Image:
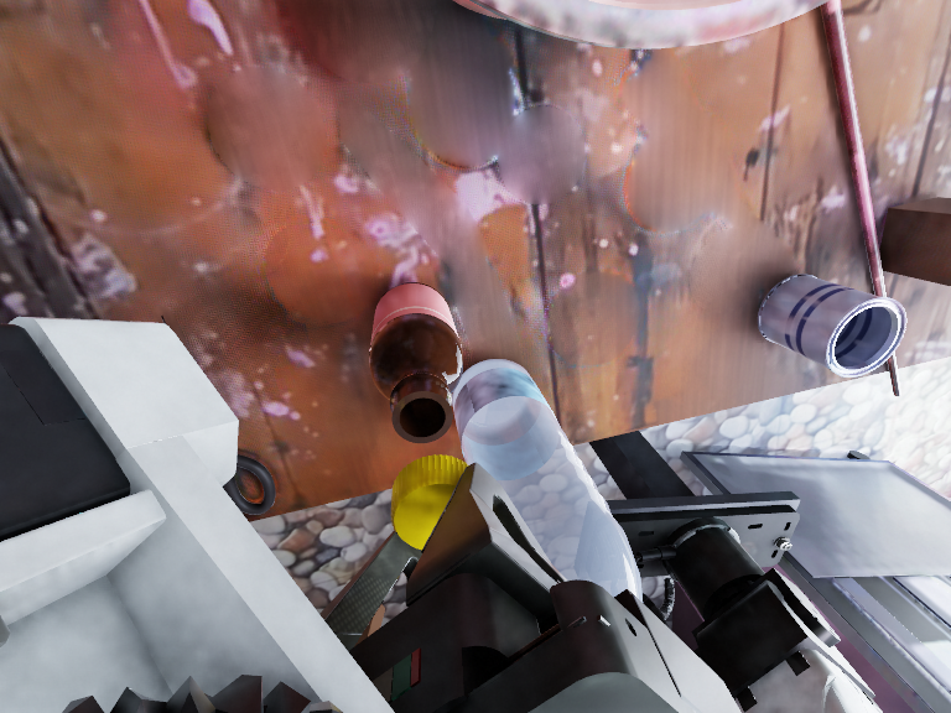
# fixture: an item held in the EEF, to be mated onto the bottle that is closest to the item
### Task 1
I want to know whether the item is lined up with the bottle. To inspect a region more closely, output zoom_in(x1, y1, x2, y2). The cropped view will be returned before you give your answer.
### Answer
zoom_in(290, 340, 520, 570)
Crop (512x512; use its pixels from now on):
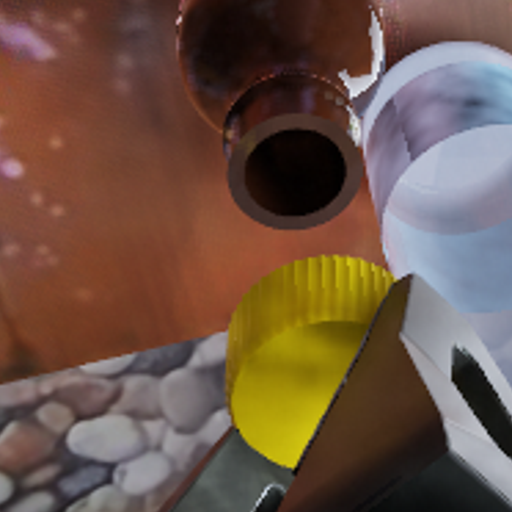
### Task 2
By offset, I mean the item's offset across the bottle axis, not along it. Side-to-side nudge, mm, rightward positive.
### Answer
-2.2 mm
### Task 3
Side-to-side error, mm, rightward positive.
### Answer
2.2 mm
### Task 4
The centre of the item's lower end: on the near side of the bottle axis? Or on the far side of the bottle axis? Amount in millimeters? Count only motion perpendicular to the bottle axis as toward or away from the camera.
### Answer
10.2 mm to the far side
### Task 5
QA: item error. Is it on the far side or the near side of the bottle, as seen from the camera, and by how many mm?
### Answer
Far side, 10.2 mm
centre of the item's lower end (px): (325, 335)
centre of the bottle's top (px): (295, 173)
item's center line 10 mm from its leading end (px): (328, 379)
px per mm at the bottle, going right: 5.4
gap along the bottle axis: 33.5 mm
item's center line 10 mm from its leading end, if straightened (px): (330, 379)
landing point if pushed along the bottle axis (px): (311, 217)
